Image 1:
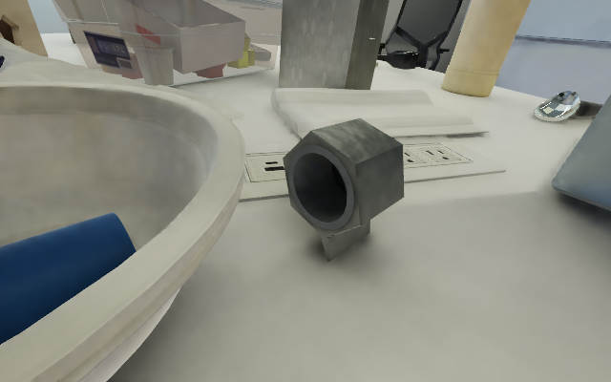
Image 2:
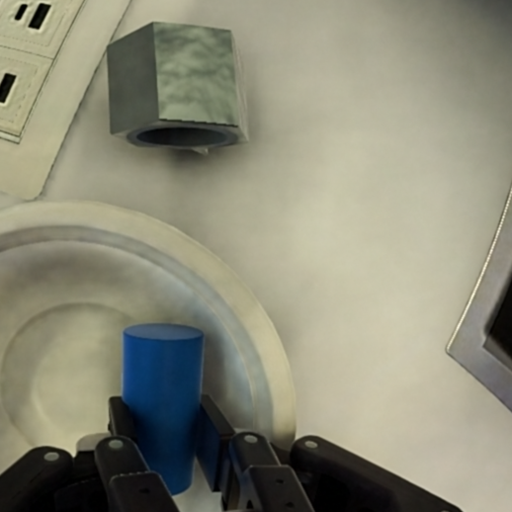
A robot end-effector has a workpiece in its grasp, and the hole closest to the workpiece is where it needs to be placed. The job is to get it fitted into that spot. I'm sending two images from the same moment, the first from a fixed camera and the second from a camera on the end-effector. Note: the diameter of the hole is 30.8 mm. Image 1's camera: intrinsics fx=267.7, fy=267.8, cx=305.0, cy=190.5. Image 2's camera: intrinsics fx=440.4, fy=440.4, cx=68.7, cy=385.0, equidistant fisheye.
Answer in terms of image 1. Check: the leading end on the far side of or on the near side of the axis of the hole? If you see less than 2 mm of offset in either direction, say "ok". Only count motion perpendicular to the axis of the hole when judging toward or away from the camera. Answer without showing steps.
Far side
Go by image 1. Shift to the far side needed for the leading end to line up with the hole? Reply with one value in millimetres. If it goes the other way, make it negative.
-6
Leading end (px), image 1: (134,259)
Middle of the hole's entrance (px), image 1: (317,188)
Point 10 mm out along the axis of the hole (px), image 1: (300,196)
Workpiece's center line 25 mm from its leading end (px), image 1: (9,312)
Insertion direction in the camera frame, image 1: [0.72, -0.32, 0.62]
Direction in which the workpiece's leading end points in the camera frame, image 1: [0.71, -0.31, 0.63]
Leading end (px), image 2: (163,330)
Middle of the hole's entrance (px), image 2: (182,137)
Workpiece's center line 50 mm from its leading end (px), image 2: (158,456)
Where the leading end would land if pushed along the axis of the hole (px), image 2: (162,138)
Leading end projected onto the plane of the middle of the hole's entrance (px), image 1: (306,186)
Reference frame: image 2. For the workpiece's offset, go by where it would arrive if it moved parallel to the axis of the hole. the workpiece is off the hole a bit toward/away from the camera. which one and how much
away, 2 mm
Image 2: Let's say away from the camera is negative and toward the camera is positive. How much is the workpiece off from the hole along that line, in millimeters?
-2 mm
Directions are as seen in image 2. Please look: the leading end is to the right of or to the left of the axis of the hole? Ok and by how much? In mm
Left, 7 mm
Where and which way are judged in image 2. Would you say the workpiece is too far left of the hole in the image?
Yes
